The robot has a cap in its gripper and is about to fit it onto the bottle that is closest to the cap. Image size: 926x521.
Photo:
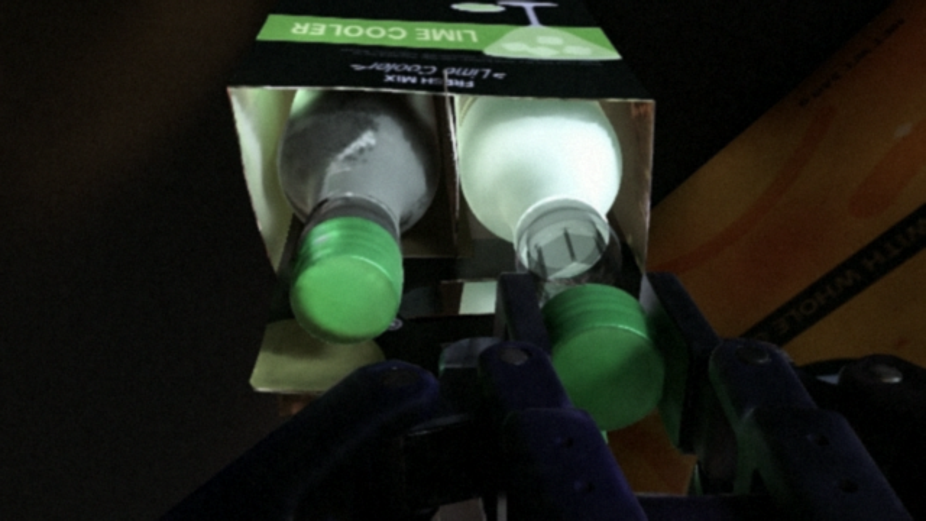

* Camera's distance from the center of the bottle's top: 18.3 cm
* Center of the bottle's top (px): (579, 296)
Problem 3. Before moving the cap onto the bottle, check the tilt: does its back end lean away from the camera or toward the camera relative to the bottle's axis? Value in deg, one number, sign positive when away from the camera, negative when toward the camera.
-8.3
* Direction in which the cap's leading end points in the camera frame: [0.00, -0.40, 0.92]
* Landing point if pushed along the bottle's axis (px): (577, 296)
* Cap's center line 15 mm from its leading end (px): (601, 373)
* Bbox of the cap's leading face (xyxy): [528, 281, 650, 387]
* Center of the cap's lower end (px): (589, 335)
